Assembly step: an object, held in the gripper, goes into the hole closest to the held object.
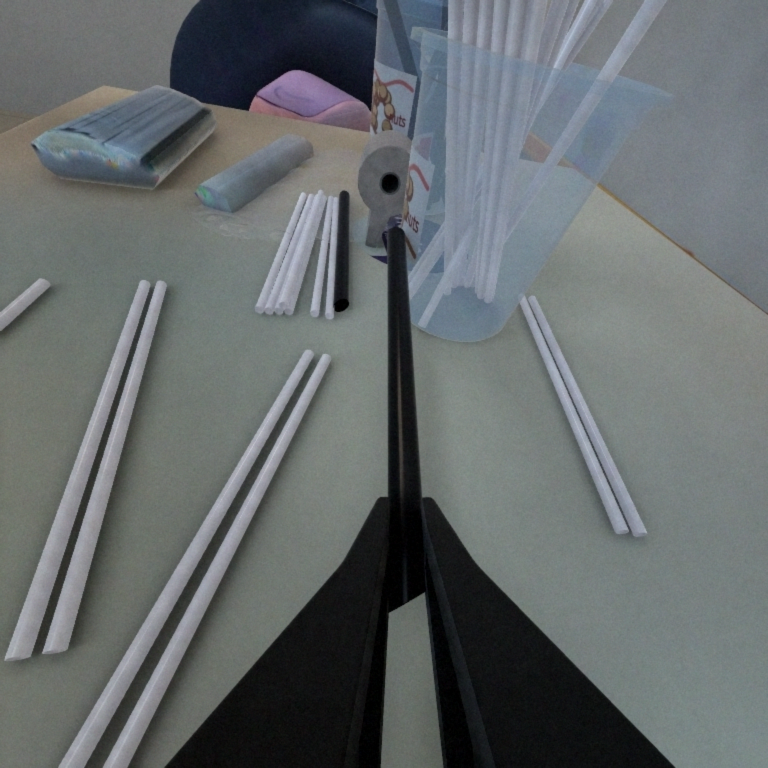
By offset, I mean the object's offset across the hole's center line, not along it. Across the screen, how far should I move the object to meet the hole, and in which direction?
3.4 mm to the left
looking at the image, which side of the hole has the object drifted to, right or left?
right
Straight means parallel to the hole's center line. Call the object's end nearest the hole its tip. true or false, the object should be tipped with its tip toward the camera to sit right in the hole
false
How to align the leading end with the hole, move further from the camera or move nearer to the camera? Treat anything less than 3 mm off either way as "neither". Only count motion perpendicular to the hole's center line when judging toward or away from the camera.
neither
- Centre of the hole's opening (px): (390, 183)
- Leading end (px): (396, 235)
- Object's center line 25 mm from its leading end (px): (396, 256)
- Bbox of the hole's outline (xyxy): [381, 174, 398, 192]
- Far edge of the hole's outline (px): (390, 193)
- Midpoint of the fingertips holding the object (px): (405, 512)
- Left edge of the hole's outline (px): (381, 184)
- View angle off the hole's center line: 18.1°
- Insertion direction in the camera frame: [0.01, -0.74, 0.67]
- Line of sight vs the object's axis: 27.4°
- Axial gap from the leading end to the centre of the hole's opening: 93.3 mm
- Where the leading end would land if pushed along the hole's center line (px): (394, 183)
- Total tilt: 2.4°
